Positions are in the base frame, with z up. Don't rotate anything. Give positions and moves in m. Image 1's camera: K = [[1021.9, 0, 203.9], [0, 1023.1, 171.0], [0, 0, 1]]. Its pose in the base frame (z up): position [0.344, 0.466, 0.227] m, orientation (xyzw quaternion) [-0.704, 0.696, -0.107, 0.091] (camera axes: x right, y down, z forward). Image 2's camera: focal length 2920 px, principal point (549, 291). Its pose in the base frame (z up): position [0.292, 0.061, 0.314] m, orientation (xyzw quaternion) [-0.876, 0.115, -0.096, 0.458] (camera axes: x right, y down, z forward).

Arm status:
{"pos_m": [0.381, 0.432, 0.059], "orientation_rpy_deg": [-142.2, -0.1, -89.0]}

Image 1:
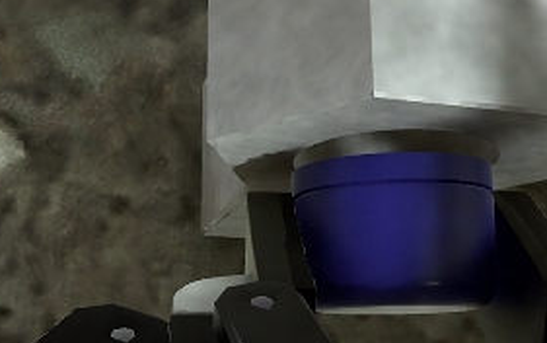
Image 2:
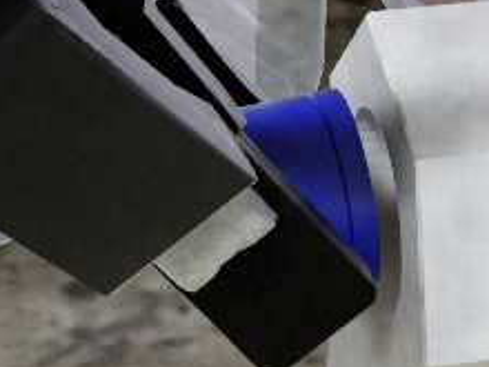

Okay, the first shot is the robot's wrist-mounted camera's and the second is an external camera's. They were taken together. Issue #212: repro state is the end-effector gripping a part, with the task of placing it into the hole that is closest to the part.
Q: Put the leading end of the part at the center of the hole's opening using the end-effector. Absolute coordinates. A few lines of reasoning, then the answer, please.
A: Now at [0.381, 0.432, 0.059]
Move by [0.003, -0.002, -0.004]
x: 0.381 + 0.003 = 0.384
y: 0.432 - 0.002 = 0.430
z: 0.059 - 0.004 = 0.055
Answer: [0.384, 0.430, 0.055]
